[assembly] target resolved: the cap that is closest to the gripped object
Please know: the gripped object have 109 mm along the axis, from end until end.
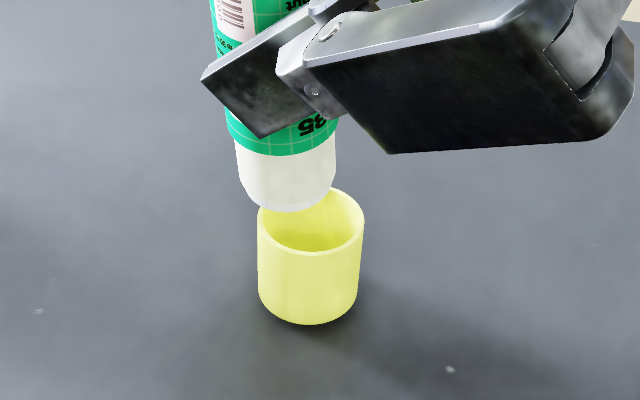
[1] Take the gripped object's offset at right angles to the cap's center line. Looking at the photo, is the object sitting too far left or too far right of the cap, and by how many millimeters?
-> Too far left, 6.7 mm

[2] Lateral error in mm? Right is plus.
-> -6.7 mm

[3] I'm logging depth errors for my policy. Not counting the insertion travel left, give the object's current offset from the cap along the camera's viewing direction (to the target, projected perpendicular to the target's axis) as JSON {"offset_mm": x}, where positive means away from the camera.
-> {"offset_mm": 5.1}

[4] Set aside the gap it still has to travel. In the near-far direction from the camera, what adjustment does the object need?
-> Move it nearer the camera.

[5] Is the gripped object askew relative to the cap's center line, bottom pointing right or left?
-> Right

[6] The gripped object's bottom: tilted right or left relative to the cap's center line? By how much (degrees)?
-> Right, 4°

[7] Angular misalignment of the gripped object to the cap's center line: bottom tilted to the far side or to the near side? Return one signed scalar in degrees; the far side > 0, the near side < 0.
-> 6
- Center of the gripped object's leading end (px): (288,181)
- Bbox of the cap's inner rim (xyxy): [262, 186, 359, 252]
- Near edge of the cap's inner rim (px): (310,252)
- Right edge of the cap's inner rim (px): (359,219)
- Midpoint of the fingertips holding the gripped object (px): (255,55)
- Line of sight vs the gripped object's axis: 44°
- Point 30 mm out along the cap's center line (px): (314,134)
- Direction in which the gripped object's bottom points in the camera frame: [0.04, 0.68, 0.73]
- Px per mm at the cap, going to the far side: 2.4
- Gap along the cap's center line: 9.0 mm
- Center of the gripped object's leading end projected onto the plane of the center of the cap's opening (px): (287,205)
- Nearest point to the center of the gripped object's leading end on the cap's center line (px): (311,194)
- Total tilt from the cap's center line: 7°
